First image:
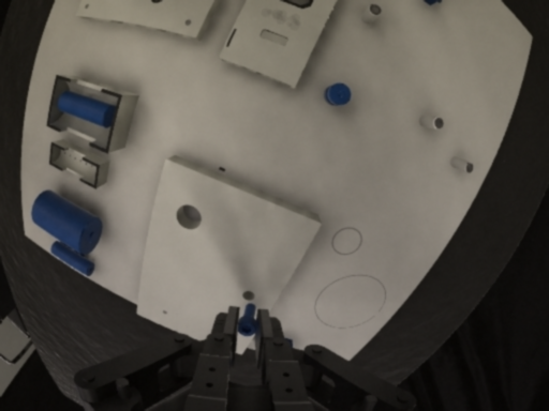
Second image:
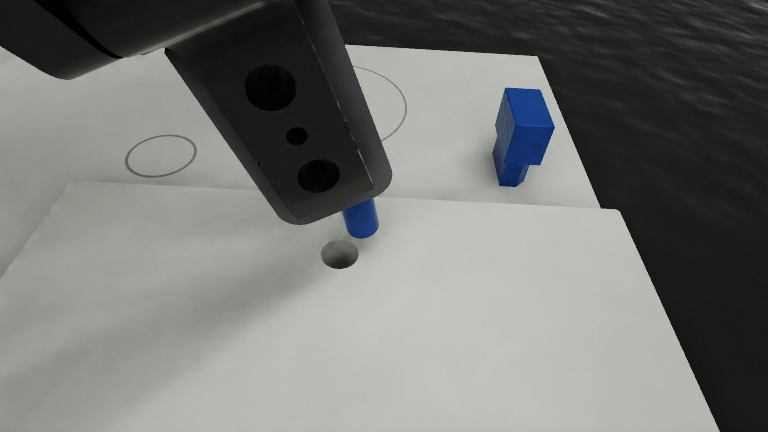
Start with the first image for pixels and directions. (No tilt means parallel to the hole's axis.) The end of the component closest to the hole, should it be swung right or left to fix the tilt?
It should be swung left.

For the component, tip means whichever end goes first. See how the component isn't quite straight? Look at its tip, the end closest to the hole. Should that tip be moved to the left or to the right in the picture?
Left

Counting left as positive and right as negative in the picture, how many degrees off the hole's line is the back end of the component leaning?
2°

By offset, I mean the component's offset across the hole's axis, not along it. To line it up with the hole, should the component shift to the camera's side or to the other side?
the camera's side

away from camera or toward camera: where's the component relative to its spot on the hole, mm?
away from camera, 6.2 mm

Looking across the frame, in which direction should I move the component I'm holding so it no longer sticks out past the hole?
To the left.

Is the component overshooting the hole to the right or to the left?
right

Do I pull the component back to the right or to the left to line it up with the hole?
left

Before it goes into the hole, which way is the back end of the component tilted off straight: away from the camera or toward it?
The back end is tilted 11° toward the camera.

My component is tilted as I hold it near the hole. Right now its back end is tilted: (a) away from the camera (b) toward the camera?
b
